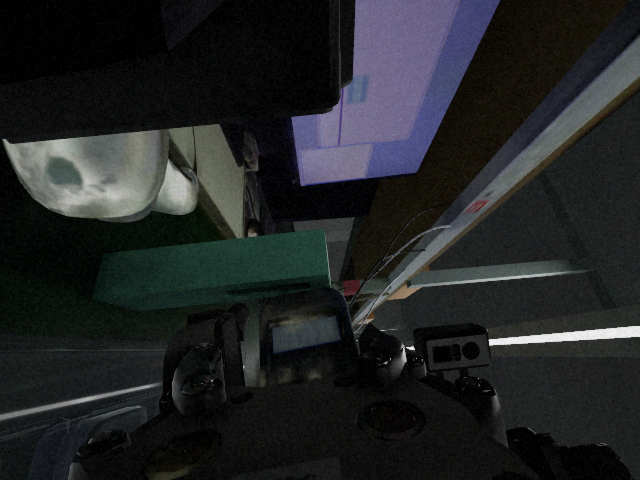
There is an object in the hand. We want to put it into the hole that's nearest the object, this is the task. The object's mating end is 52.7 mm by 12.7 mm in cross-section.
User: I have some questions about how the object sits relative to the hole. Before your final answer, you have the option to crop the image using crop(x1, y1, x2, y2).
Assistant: crop(160, 190, 420, 450)
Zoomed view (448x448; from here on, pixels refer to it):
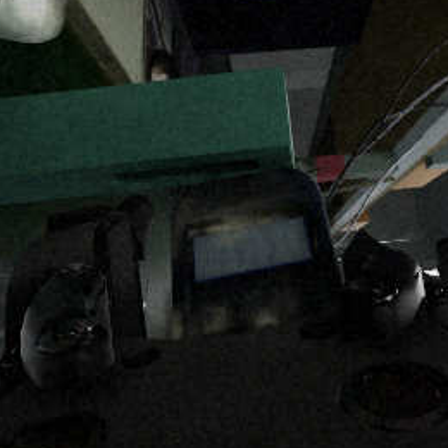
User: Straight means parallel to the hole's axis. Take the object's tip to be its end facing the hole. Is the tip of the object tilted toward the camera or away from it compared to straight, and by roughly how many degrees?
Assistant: Away from the camera, 15°
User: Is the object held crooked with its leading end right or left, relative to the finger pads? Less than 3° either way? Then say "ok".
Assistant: ok
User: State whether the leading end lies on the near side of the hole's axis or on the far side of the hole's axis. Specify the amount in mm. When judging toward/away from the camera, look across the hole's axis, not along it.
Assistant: Hard to tell from this view: somewhere between 6.0 mm to the near side and 4.0 mm to the far side. I'd look again from closer, or from another side.
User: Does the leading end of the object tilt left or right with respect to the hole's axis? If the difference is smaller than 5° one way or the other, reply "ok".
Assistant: ok
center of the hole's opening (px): [182, 172]
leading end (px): [243, 178]
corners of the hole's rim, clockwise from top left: [97, 175], [256, 158], [261, 169], [115, 185]
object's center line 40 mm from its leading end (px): [257, 292]
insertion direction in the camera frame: [-0.09, -0.91, 0.41]
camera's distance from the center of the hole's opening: 17.3 cm
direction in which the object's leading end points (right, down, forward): [-0.15, -0.76, 0.63]
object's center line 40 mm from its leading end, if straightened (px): [250, 298]
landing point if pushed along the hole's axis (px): [242, 169]
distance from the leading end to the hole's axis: 21.9 mm
